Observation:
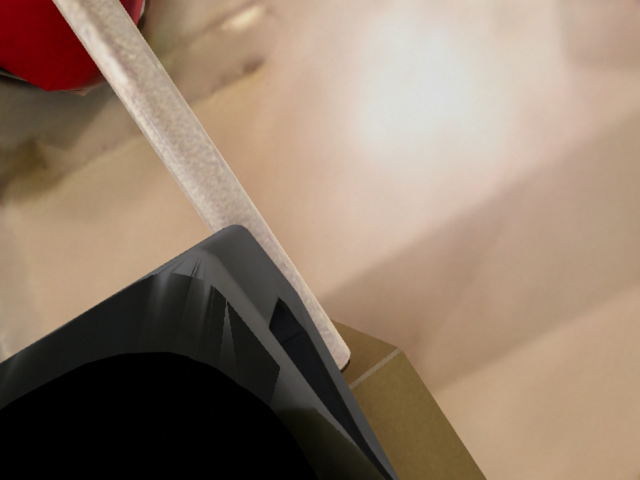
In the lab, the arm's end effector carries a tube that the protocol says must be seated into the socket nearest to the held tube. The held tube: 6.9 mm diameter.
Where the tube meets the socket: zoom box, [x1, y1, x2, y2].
[290, 310, 420, 440]
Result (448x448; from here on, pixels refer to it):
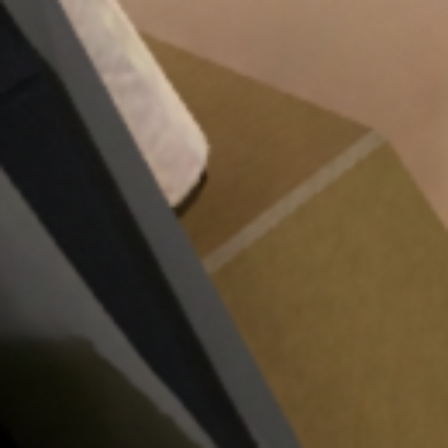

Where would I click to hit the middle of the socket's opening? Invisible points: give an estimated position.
(122, 225)

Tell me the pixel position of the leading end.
(144, 194)

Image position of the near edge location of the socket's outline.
(140, 252)

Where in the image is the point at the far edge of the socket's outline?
(106, 199)

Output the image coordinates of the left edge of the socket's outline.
(38, 283)

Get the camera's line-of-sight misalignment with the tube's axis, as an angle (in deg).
68°

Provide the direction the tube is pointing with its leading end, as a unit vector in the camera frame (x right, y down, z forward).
[0.53, 0.82, 0.23]

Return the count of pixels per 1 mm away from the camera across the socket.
7.2

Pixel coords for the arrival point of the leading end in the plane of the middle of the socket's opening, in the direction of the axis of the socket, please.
(164, 223)

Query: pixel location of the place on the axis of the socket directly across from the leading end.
(103, 196)

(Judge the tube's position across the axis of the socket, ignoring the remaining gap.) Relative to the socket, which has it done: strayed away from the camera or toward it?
toward

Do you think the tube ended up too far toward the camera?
Yes

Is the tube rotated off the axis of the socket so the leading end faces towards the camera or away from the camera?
Away

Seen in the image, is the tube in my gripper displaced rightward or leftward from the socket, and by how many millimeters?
Rightward, 1.5 mm

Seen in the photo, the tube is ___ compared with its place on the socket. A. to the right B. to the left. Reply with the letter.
A
